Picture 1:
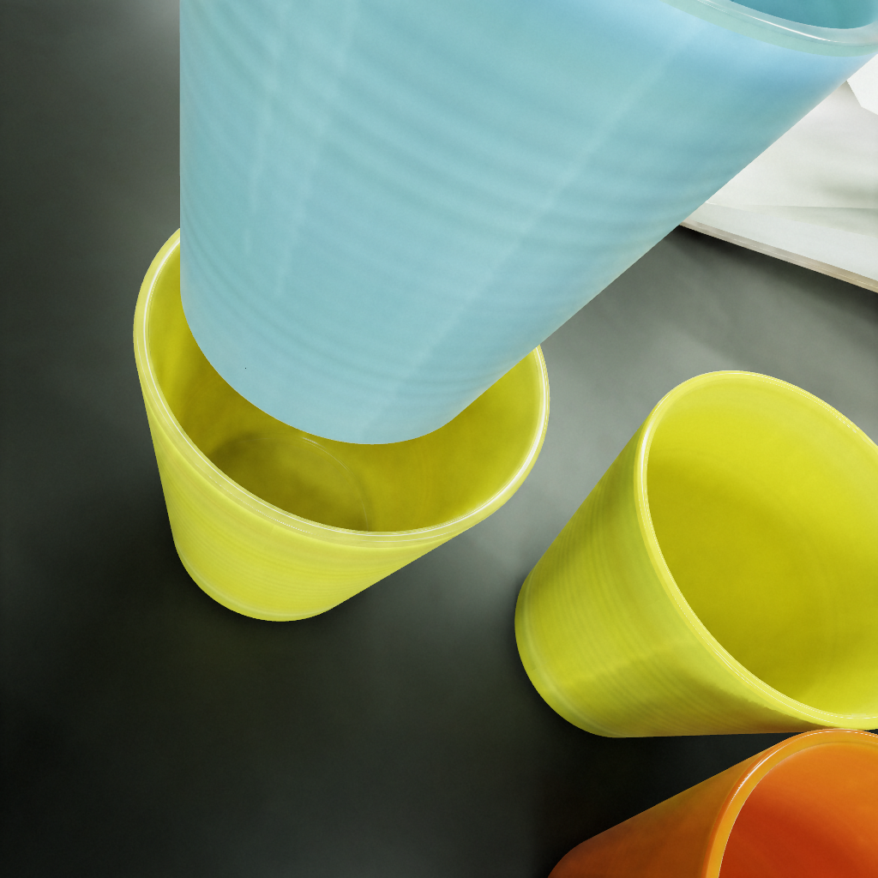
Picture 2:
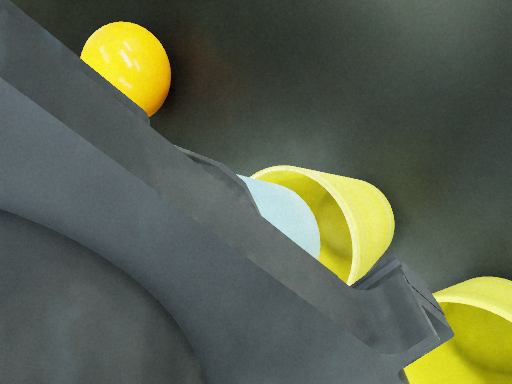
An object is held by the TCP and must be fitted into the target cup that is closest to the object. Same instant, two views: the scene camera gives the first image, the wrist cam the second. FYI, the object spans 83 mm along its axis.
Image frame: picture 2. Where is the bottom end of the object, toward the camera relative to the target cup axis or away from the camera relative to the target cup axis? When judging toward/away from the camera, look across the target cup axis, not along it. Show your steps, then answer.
Picture 2: leading end at (270, 239), target cup at (284, 244)
Picture 1: leading end at (339, 315), target cup at (360, 344)
Let g be the gap along the axis, d the offset away from picture 2's camera, and s the offset downward in picture 2
s ≈ -4.5 mm
In picture 2 it looks 5.6 mm out along the axis: 0.57 g + 0.82 d + 0.01 s = 5.6
In picture 1 it looks 3.2 mm out along the axis: 0.63 g - 0.64 d - 0.44 s = 3.2
Solving: g = 5.2 mm, d = 3.2 mm
=> away
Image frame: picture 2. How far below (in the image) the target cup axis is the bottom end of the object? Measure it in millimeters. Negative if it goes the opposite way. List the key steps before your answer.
Leading end at (270, 239), target cup at (284, 244)
Gap along the axis ≈ 5.3 mm
Pushed straight in, it lands at (276, 237)
Its miss has a component of 8.9 px up in the image
Scale that way ≈ 2.01 px/mm
Offset = 8.9 / 2.01 = 4.4 mm
=> -4.4
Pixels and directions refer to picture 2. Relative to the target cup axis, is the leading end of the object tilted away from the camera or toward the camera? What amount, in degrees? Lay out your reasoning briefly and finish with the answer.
Leading end at (270, 239)
10 mm back along its center line: (259, 241)
If it were straight, that would be at (258, 242)
The difference has a component of 1.4 px toward the camera
At about 1.66 px/mm, that's 1.4 / 1.66 = 0.8 mm
Its back end leans asin(0.8 / 10) = 5° that way, so its leading end points away from the camera
=> away, 5 deg
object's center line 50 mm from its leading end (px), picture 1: (457, 70)
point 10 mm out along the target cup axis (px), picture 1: (375, 312)
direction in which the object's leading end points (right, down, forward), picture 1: [-0.40, 0.52, 0.76]
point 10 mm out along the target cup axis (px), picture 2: (272, 247)
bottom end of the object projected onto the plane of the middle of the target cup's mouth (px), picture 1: (332, 332)
